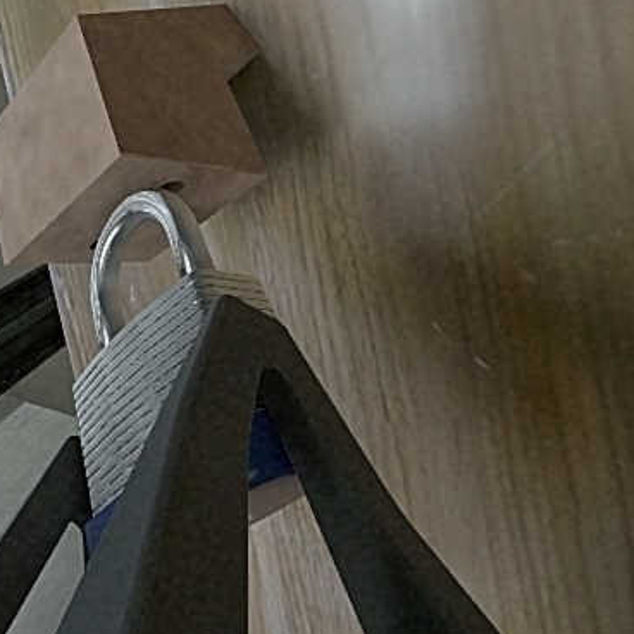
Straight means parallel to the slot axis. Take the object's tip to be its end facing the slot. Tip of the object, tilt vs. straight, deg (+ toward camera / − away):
-13.0°
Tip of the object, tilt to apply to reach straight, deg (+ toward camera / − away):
13.0°
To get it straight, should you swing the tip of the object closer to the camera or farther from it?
closer
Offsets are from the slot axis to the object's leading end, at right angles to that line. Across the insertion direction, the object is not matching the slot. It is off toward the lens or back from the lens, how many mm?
Toward the lens, 15.5 mm.
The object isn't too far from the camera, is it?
No, it isn't.
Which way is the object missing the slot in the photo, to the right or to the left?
It's missing it to the left.
